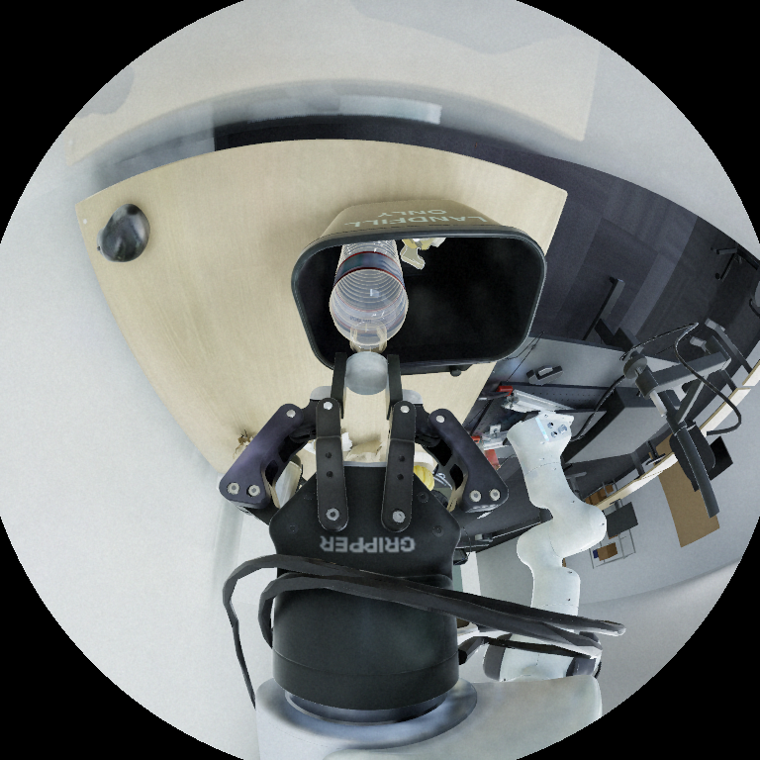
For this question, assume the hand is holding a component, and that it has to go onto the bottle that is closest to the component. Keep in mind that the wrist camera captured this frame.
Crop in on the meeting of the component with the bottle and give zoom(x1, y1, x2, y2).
zoom(330, 290, 430, 390)
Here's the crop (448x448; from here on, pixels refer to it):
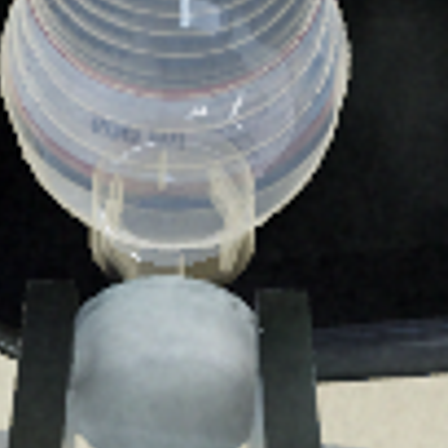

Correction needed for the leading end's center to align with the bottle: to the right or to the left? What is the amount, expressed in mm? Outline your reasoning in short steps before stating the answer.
Leading end at (166, 349), bottle at (172, 241)
Gap along the axis ≈ 19.3 mm
Pushed straight on, it lands at (166, 260)
Its miss has a component of 5.6 px to the left
Scale that way ≈ 6.49 px/mm
Offset = 5.6 / 6.49 = 0.9 mm
So: Right, 0.9 mm

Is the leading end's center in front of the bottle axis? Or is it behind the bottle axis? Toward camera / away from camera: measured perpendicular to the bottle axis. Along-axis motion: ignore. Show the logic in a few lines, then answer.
Leading end at (166, 349), bottle at (172, 241)
Gap along the axis ≈ 19.3 mm
Pushed straight on, it lands at (166, 260)
Its miss has a component of 19.2 px away from the viewer
Scale that way ≈ 4.96 px/mm
Offset = 19.2 / 4.96 = 3.9 mm
So: Behind

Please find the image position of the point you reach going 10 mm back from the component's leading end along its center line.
(165, 402)

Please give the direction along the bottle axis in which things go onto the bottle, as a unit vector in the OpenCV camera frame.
[-0.03, -0.74, 0.67]

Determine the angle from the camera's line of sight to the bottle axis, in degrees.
40°

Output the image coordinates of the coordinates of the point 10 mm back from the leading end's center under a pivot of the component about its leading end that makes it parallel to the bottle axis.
(165, 401)

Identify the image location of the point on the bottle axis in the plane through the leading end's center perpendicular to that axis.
(172, 330)
